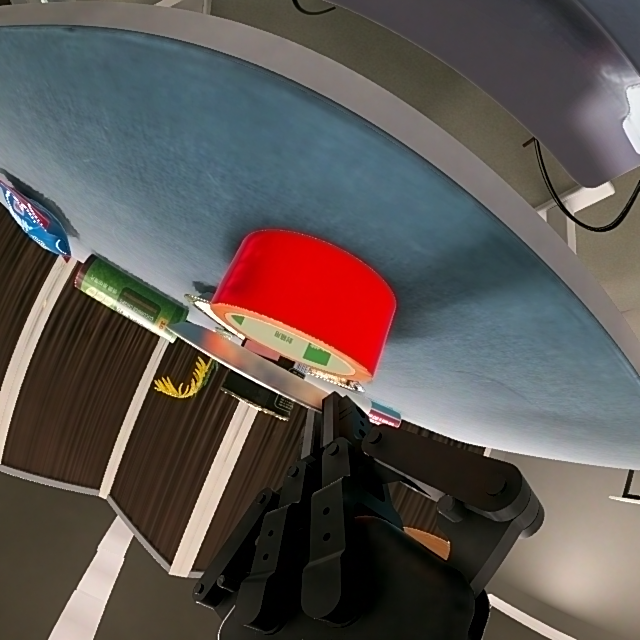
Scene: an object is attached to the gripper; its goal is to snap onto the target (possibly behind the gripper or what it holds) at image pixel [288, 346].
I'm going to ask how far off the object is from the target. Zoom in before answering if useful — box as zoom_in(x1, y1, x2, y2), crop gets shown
zoom_in(180, 170, 500, 490)
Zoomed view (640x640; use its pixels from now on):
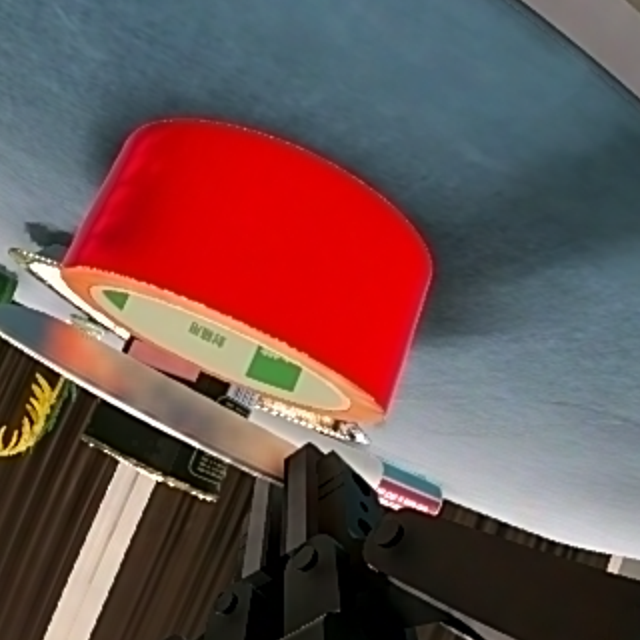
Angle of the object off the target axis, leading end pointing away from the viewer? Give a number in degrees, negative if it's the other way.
-3
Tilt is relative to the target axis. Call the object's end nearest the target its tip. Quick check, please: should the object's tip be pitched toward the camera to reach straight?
No
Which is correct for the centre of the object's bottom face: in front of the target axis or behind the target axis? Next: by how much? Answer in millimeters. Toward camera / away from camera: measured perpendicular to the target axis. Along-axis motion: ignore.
Unclear from this view: probably between 22 mm behind and 38 mm behind. A closer look or another angle would help.
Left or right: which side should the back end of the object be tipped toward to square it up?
Right
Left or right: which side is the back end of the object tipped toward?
Left
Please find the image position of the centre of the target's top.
[216, 353]
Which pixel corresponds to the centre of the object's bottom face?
[182, 389]
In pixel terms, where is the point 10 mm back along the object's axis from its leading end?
[168, 416]
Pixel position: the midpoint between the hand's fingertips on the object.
[309, 498]
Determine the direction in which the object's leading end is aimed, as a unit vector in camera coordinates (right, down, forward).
[0.45, -0.86, 0.22]
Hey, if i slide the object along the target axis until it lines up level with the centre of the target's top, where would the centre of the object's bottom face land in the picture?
[196, 359]
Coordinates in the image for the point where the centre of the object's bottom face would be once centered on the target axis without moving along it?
[201, 388]
